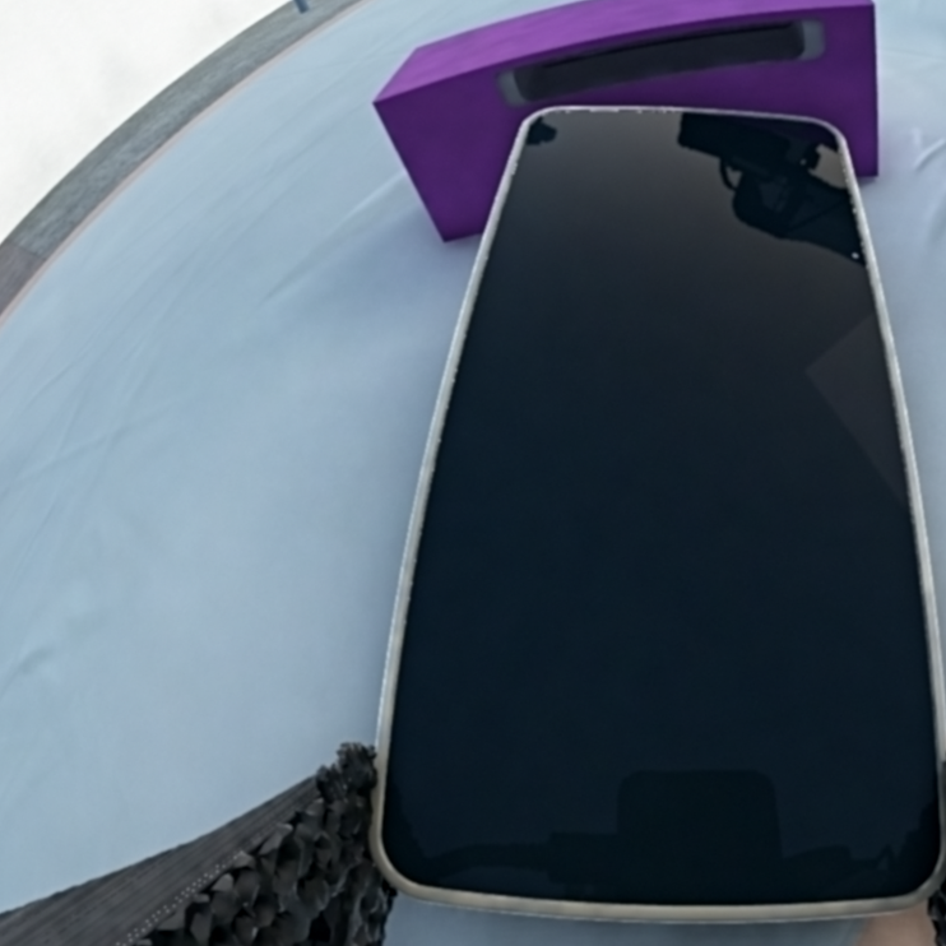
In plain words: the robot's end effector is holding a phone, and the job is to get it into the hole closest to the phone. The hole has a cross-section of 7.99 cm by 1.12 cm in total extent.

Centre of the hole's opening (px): [656, 57]
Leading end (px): [683, 122]
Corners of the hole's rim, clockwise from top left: [511, 70], [802, 20], [806, 57], [523, 103]
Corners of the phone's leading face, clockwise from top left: [542, 106], [824, 117], [818, 148], [546, 137]
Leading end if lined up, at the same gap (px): [653, 89]
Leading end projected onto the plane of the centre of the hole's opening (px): [684, 88]
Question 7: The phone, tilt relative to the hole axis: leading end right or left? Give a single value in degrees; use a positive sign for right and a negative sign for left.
0
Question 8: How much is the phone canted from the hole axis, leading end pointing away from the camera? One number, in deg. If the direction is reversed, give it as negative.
-4
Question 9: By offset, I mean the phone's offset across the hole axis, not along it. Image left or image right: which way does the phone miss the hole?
Image right
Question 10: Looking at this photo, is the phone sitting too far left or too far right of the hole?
It's sitting too far right.
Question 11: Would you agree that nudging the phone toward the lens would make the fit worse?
No
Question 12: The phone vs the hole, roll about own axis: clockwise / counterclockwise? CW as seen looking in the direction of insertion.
Clockwise
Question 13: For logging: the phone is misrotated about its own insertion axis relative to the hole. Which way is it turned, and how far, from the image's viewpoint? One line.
clockwise 13 degrees
